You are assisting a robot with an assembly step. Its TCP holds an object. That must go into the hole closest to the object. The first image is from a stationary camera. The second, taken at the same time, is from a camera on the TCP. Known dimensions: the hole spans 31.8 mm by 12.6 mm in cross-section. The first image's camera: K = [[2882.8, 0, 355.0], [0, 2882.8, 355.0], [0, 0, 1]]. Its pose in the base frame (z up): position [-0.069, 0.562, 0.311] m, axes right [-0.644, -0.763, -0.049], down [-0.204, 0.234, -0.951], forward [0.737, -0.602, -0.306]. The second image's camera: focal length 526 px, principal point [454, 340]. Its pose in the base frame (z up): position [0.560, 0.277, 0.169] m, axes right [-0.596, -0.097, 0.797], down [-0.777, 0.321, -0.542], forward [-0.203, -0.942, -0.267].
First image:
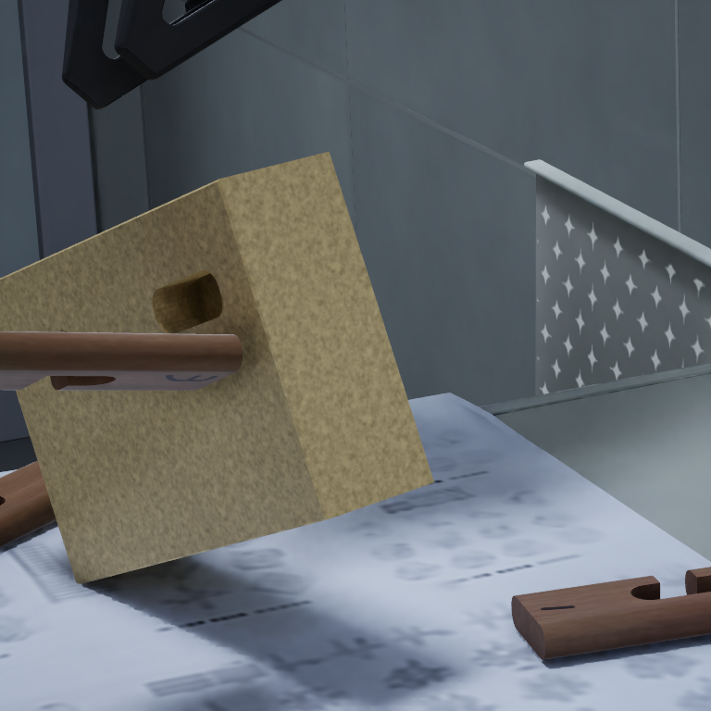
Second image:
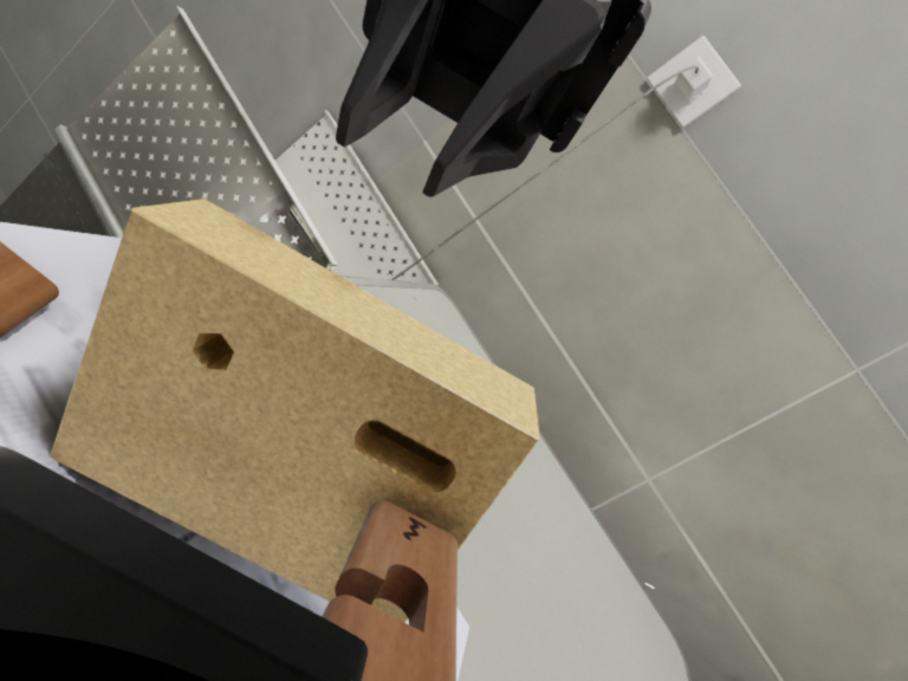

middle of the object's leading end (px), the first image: [214, 362]
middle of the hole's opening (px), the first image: [186, 303]
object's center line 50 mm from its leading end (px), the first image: [35, 361]
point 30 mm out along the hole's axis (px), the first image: [91, 329]
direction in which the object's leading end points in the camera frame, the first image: [0.84, 0.01, 0.54]
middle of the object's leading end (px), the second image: [412, 531]
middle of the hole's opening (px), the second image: [405, 456]
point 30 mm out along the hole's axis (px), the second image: [382, 522]
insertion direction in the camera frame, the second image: [0.10, -0.32, 0.94]
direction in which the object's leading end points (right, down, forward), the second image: [0.01, -0.08, 1.00]
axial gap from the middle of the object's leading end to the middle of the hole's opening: 6.3 mm
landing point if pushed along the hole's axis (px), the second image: [415, 518]
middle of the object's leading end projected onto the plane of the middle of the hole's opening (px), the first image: [233, 357]

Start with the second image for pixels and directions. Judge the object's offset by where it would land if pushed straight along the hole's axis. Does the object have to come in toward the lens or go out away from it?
in

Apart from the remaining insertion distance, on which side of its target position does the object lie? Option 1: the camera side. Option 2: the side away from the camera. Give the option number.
2

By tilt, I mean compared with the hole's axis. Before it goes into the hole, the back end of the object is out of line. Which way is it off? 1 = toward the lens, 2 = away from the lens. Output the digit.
1

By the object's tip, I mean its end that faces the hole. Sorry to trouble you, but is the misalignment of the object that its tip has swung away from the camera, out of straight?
Yes

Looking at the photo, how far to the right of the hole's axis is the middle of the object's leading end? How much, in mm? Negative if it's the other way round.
8.3
